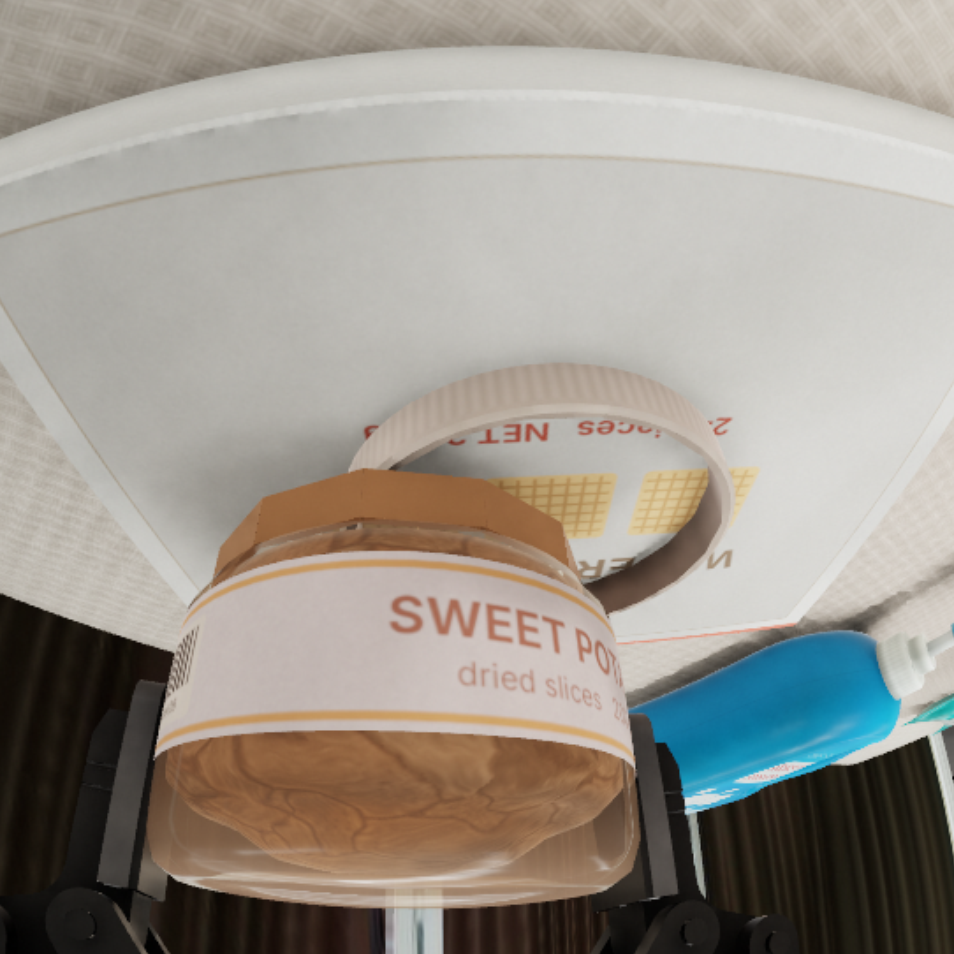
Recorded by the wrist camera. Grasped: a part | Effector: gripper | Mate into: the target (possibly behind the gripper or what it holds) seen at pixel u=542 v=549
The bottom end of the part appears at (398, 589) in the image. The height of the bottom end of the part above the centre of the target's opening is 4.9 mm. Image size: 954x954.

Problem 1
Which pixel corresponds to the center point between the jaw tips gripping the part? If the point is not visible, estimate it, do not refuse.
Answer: (398, 704)
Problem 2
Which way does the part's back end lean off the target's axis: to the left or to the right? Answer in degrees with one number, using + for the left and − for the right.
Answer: 0
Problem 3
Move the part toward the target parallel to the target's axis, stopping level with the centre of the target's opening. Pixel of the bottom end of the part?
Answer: (399, 569)
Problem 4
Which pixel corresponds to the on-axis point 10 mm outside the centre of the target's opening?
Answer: (547, 591)
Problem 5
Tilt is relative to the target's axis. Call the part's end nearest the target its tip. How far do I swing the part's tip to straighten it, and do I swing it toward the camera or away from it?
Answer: 2°, toward the camera
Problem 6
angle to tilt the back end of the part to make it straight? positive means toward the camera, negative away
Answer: -2°
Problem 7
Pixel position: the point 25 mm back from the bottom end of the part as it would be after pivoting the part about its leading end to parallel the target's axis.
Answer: (396, 702)
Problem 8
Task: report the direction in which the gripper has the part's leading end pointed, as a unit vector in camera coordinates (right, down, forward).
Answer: [0.01, -0.76, 0.65]
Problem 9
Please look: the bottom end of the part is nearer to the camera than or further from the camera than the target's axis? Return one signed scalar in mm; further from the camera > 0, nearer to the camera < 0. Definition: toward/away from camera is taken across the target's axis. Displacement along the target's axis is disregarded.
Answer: 4.9
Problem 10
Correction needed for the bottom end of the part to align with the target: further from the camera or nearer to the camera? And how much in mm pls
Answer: nearer, 4.9 mm
